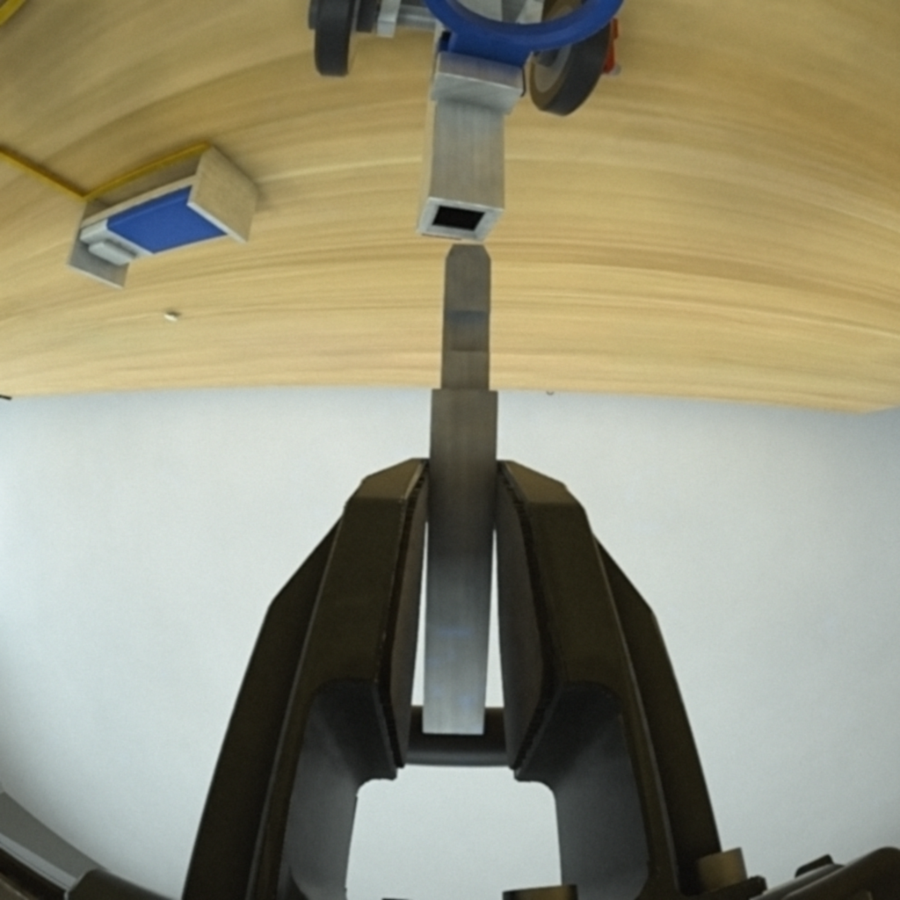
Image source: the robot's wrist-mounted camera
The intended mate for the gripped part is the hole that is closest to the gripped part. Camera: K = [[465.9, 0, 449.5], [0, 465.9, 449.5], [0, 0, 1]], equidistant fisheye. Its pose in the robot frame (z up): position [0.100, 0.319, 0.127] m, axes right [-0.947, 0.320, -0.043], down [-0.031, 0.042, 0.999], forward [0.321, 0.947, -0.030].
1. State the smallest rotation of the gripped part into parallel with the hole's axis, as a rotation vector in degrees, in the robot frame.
[0, 1, 0]

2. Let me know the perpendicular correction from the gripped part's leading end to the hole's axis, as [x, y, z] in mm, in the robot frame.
[1.2, -3.6, 0.0]

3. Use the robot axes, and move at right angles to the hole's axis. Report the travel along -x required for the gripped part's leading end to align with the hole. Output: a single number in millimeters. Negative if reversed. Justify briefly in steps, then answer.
Move right ≈ -2.2 mm, along [-0.95, 0.31, 0.00]
Move to the far side ≈ -3.1 mm, along [0.31, 0.95, 0.00]
x: -2.2 × -0.95 + -3.1 × 0.31 = 1.1 mm
Answer: -1.1

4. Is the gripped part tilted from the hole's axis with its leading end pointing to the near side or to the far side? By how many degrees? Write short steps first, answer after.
If it were straight, the gripped part would be seen about 64° from end-on
It's seen about 63° from end-on
Its back end leans 64 - 63 = 1° to the near side, so its leading end points to the far side
Answer: 1° to the far side

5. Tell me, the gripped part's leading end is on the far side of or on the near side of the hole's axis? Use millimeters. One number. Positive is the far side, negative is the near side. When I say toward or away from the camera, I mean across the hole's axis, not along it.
3.1

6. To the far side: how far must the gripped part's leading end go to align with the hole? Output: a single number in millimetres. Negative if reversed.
-3.1

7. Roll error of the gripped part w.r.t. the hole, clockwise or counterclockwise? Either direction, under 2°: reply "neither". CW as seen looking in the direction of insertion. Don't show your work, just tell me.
Counterclockwise

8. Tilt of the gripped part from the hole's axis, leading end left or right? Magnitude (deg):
1° left
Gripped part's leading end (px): (467, 250)
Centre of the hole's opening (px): (457, 222)
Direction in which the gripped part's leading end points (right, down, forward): [0.03, -1.00, 0.03]
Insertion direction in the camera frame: [0.04, -1.00, 0.03]
